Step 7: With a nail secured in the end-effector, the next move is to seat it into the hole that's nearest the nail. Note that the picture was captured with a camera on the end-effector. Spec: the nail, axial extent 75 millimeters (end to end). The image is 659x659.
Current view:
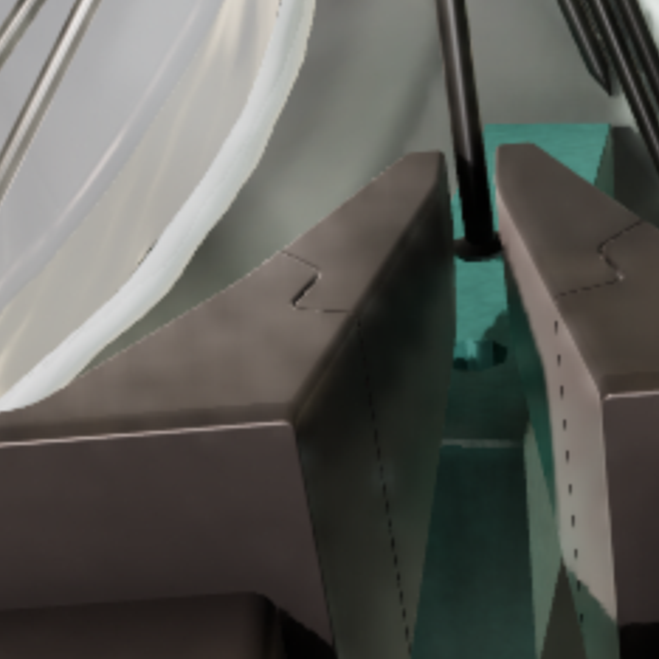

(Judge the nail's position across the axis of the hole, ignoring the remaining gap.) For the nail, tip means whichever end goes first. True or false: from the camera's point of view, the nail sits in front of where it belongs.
True
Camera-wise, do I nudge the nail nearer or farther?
farther
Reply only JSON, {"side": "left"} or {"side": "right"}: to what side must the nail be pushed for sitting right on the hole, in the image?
{"side": "left"}
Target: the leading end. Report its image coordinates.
(482, 251)
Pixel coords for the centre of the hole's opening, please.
(473, 354)
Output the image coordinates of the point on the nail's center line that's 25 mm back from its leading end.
(454, 29)
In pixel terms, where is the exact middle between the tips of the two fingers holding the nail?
(480, 176)
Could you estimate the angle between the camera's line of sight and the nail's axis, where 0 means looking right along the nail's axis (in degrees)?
65.6°
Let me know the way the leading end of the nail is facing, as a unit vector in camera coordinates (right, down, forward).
[0.12, 0.94, 0.33]
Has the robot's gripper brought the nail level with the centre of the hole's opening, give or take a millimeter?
no
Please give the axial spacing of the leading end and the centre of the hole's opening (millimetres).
13 mm
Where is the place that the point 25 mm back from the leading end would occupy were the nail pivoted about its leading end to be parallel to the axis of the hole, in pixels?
(467, 27)
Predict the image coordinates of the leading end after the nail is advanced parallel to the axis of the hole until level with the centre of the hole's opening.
(489, 360)
